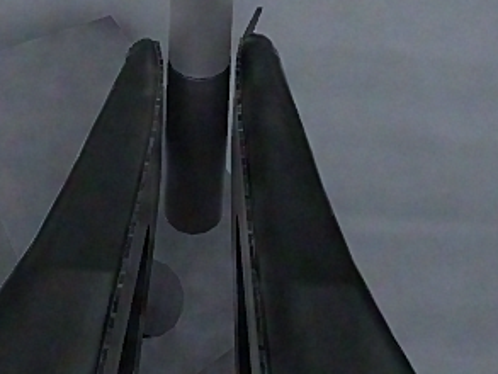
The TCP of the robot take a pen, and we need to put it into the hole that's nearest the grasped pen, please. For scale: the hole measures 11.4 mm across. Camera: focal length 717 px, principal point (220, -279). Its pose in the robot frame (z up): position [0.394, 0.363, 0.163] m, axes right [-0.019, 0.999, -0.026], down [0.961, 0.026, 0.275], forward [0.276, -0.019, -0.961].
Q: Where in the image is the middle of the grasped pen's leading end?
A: (193, 208)

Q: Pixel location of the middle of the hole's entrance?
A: (147, 296)

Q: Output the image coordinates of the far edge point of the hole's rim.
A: (155, 259)

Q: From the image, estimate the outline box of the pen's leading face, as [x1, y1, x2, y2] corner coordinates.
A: [163, 183, 223, 236]

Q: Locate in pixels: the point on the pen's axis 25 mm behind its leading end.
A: (199, 48)

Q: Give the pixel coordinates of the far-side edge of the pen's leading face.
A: (198, 183)

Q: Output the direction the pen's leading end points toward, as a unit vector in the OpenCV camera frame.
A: [-0.04, 0.98, 0.20]

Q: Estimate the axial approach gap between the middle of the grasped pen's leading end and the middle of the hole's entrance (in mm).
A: 20.7 mm

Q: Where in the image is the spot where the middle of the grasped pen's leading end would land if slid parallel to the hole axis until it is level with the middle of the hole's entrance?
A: (170, 315)

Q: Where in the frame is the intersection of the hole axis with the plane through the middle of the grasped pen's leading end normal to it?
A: (168, 190)

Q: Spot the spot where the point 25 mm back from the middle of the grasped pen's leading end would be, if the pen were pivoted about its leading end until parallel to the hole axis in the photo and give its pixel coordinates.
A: (226, 62)

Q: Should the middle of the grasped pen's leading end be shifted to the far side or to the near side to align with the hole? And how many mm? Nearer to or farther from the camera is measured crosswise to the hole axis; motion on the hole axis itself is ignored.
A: far side, 1.7 mm

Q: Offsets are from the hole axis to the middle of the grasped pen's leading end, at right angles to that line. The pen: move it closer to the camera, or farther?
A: Farther

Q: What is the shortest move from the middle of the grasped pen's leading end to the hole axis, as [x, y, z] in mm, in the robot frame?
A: [-0.6, -3.7, -2.1]

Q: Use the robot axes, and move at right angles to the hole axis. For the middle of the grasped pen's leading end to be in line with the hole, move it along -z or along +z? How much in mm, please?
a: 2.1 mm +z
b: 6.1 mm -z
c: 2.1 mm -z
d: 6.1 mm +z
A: c

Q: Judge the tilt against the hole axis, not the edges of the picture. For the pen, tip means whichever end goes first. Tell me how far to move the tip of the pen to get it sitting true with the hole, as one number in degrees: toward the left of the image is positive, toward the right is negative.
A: 9°

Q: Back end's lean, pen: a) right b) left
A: b

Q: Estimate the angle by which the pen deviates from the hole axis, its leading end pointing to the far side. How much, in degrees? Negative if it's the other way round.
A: -4

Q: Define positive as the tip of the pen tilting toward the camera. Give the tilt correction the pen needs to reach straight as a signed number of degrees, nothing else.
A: -4

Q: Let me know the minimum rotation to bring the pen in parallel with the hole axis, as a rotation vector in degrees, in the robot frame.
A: [1, 5, -8]

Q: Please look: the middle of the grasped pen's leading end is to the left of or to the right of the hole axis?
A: right

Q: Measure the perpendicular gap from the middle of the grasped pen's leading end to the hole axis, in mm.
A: 4.3 mm
